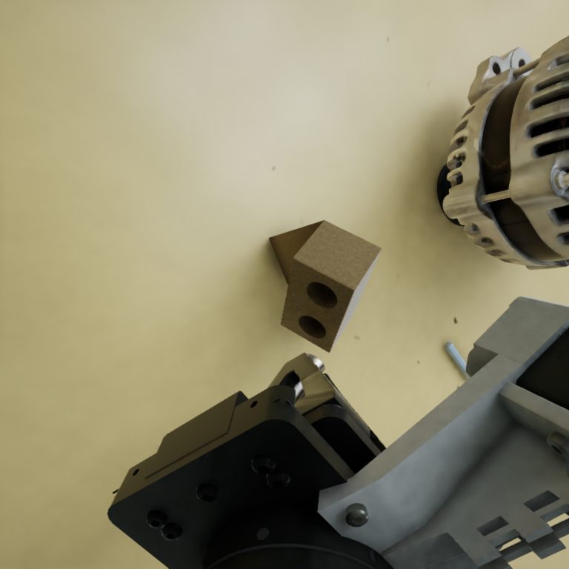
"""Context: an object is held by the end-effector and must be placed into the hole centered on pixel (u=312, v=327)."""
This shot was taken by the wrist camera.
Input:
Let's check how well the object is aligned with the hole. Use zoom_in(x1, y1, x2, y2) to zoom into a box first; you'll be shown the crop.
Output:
zoom_in(290, 290, 410, 410)
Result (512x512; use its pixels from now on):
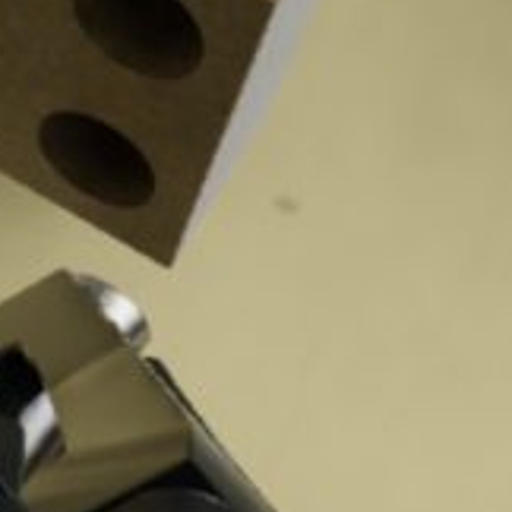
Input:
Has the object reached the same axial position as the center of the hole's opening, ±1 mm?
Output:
no
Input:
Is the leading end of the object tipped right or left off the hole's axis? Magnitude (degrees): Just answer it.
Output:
right, 4 deg
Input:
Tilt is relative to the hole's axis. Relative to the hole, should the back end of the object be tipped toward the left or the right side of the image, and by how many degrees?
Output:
Toward the right side, 4 degrees
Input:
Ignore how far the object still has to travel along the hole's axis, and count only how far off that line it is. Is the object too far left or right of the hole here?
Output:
right
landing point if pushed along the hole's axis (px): (175, 204)
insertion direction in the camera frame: [0.52, -0.64, 0.57]
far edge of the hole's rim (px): (77, 189)
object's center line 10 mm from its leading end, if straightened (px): (70, 369)
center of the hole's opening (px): (95, 160)
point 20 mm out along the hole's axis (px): (16, 275)
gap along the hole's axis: 17 mm
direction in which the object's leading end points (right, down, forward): [0.60, -0.67, 0.44]
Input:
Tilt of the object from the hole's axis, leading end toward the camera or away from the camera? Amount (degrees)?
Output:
toward, 8 deg
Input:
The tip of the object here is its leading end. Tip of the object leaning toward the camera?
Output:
Yes
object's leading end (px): (110, 305)
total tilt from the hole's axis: 9 deg
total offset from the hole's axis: 12 mm
